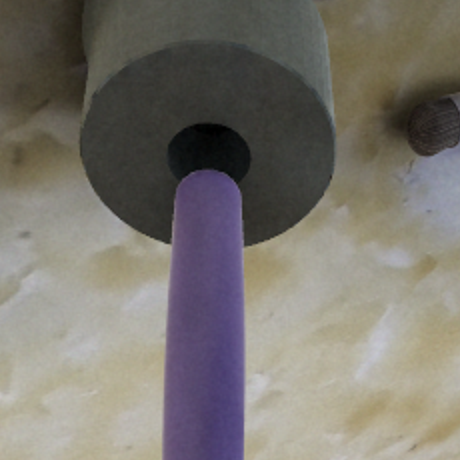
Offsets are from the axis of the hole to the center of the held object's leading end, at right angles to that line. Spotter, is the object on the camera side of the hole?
Yes
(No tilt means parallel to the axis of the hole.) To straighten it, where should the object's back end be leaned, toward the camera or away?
It should be leaned toward the camera.
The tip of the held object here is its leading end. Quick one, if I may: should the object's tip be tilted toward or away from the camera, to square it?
Away
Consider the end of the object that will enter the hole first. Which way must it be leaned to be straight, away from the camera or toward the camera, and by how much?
Away from the camera, 9.1°
